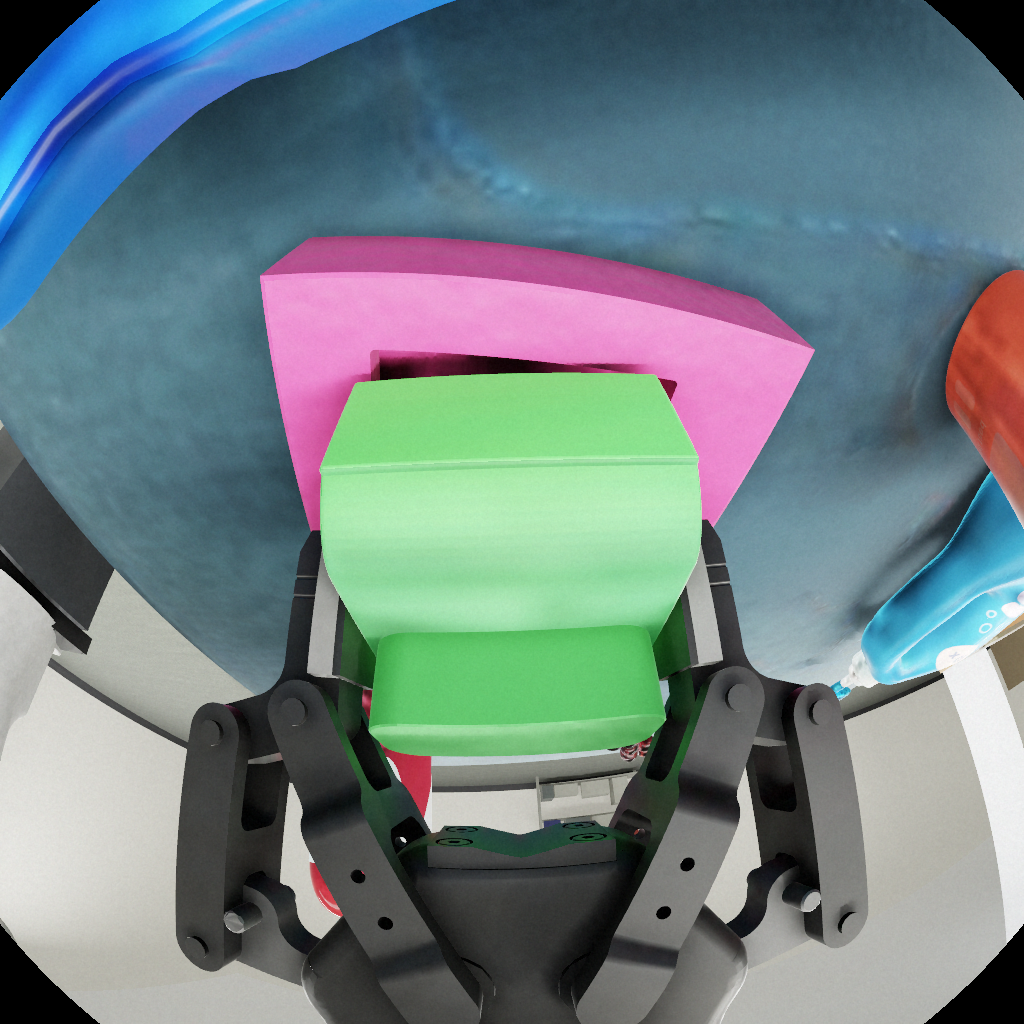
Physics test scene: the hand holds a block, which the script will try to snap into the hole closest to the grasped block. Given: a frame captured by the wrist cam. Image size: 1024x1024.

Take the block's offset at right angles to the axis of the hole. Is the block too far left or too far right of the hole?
left
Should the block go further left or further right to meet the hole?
right
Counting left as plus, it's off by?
0.7 mm
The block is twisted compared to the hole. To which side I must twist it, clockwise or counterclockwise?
Clockwise
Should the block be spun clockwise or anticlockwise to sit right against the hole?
clockwise
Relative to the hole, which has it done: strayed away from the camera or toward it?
toward
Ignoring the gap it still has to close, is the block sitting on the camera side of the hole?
Yes
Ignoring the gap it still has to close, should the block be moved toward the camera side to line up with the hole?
No
